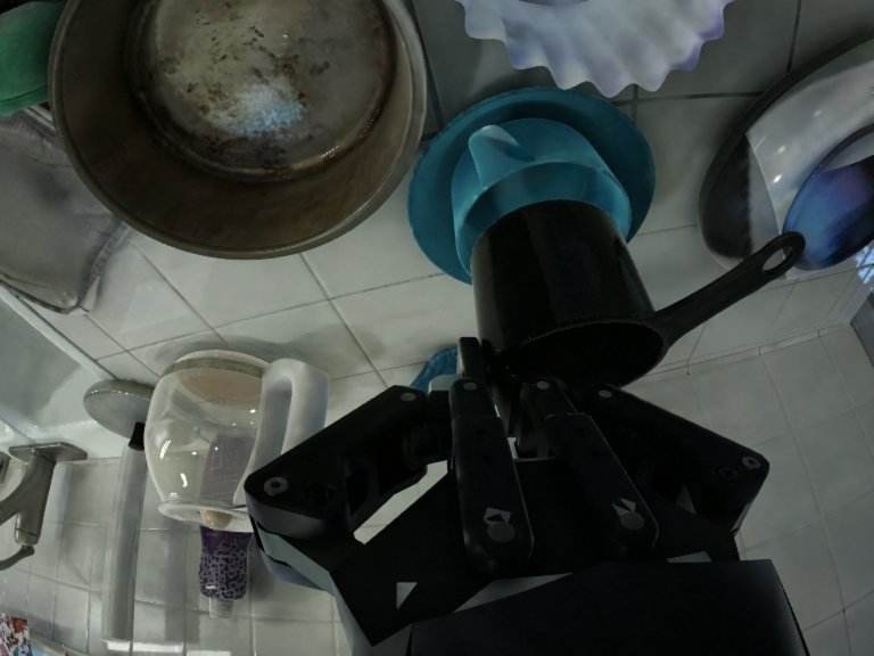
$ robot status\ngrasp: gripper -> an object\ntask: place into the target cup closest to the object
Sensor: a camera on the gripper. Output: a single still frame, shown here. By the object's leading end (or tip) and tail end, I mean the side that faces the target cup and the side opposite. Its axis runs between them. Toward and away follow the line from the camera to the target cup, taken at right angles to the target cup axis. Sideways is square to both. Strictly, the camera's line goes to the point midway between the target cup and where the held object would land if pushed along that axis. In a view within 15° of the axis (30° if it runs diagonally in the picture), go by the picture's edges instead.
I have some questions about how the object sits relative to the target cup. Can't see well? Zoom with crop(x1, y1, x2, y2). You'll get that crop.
crop(320, 0, 750, 430)
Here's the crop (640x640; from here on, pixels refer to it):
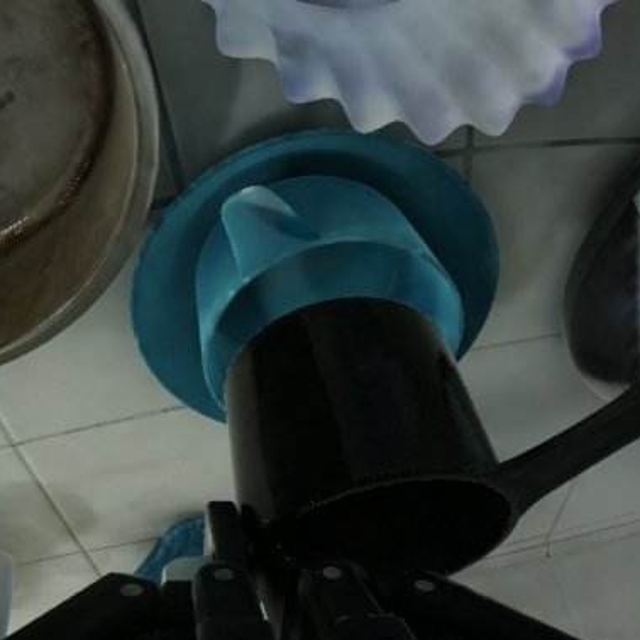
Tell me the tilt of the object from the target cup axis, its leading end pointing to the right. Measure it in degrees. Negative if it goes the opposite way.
+3
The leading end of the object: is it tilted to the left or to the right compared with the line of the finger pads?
Left
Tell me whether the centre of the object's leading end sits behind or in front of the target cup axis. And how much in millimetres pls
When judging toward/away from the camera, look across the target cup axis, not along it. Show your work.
Leading end at (335, 372), target cup at (338, 351)
Gap along the axis ≈ 21.8 mm
Pushed straight in, it lands at (319, 326)
Its miss has a component of 30.0 px toward the viewer
Scale that way ≈ 2.11 px/mm
Offset = 30.0 / 2.11 = 14.2 mm
Answer: In front, 14.2 mm
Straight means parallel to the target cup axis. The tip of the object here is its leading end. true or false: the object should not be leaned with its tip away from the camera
false
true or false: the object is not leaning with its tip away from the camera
true
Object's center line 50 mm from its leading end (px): (373, 516)
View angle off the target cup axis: 46°
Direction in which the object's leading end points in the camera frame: [-0.08, -0.86, 0.51]
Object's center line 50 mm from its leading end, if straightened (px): (379, 507)
